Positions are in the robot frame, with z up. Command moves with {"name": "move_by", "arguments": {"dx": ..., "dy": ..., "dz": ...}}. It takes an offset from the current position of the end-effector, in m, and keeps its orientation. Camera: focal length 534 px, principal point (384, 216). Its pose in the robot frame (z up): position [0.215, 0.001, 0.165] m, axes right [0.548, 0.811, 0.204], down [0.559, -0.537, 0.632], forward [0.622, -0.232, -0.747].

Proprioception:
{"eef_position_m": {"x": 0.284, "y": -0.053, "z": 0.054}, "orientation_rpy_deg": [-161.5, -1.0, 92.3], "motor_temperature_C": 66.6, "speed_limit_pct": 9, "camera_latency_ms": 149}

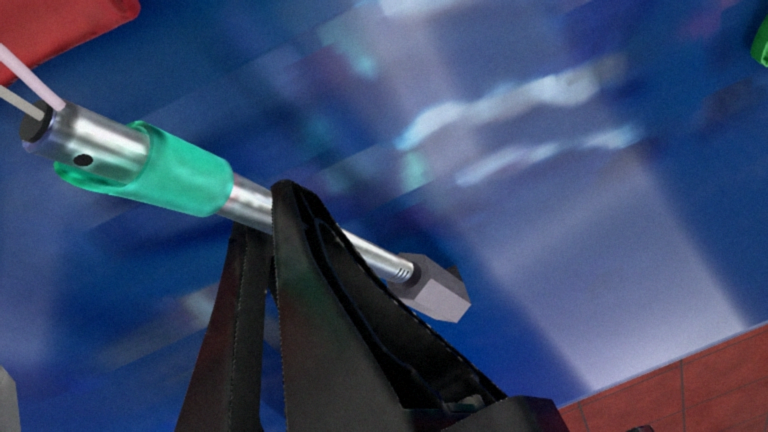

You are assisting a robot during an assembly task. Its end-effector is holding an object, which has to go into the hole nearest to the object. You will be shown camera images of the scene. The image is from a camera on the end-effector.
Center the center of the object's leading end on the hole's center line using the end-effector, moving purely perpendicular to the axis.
{"name": "move_by", "arguments": {"dx": 0.000, "dy": -0.001, "dz": -0.001}}
